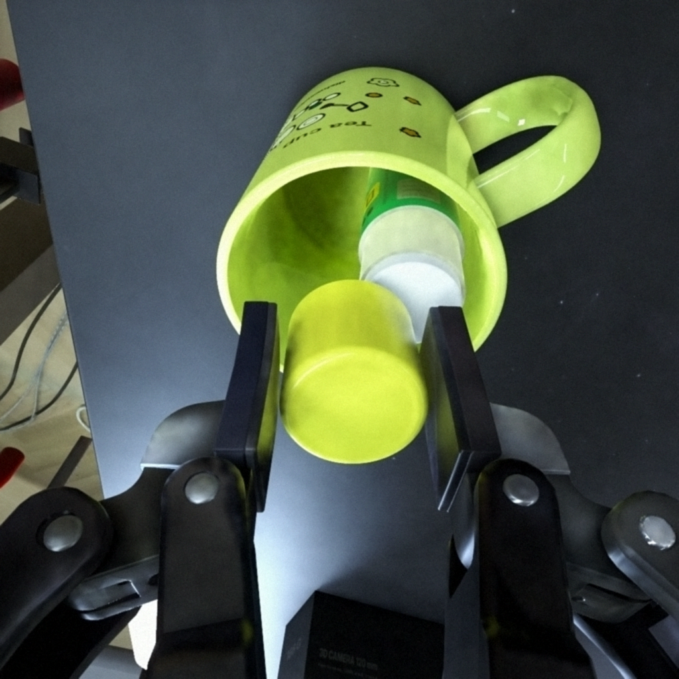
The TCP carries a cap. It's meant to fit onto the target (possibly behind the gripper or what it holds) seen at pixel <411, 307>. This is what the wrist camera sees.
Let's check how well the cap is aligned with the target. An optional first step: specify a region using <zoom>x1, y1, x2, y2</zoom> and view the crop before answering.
<zoom>210, 200, 590, 580</zoom>
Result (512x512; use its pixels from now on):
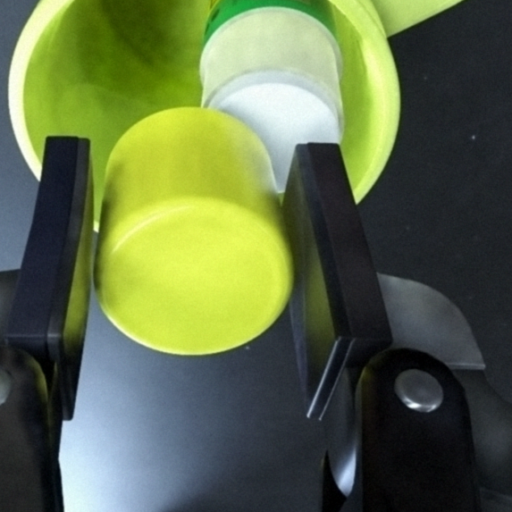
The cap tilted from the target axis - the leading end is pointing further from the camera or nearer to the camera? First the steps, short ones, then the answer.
If it were straight, the cap would be seen about 40° from end-on
It's seen about 32° from end-on
Its rear end leans 40 - 32 = 8° nearer to the camera, so its leading end points further from the camera
Answer: Further
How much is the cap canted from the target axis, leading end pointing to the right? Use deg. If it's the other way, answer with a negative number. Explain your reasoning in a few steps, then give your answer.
Leading end at [188, 181]
20 mm back along its center line: [192, 248]
If it were straight, that would be at [179, 259]
The difference has a component of 13.0 px to the right
At about 6.2 px/mm, that's 13.0 / 6.2 = 2.1 mm
Its rear end leans asin(2.1 / 20) = 6° that way, so its leading end points to the left
Answer: -6
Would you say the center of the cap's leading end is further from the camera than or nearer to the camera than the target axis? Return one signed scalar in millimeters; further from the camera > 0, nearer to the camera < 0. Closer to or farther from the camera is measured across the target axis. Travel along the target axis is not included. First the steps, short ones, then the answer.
Leading end at [188, 181], target at [271, 143]
Gap along the axis ≈ 4.9 mm
Pushed straight on, it lands at [190, 165]
Its miss has a component of 25.2 px further from the camera
Scale that way ≈ 4.29 px/mm
Offset = 25.2 / 4.29 = 5.9 mm
Answer: 5.9
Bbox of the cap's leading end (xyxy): [105, 106, 272, 247]
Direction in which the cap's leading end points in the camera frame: [-0.01, -0.54, 0.84]
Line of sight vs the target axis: 36 deg
